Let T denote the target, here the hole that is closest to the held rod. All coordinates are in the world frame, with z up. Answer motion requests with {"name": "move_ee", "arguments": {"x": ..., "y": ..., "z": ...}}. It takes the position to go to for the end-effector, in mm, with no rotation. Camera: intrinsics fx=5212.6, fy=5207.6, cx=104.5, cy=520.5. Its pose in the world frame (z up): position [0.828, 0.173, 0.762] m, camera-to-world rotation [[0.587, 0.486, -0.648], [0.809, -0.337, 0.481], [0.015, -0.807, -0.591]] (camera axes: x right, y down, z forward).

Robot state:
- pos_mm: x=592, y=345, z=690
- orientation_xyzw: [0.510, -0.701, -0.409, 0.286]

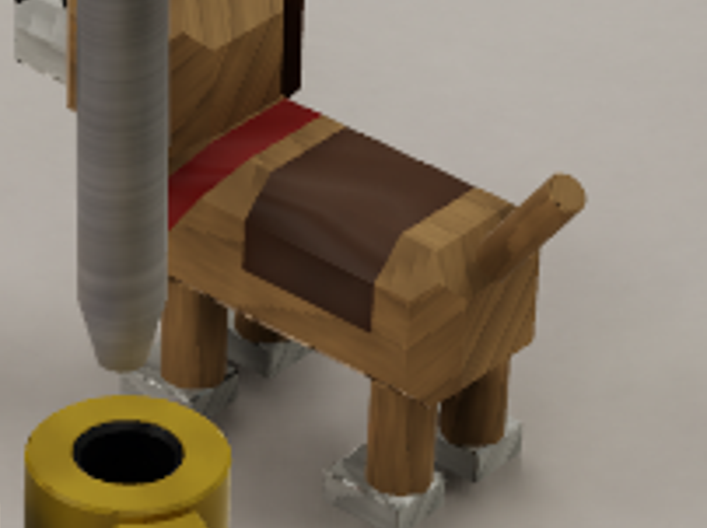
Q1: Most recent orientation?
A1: [0.510, -0.701, -0.409, 0.286]

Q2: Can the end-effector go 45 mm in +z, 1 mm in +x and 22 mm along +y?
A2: {"name": "move_ee", "arguments": {"x": 593, "y": 367, "z": 735}}
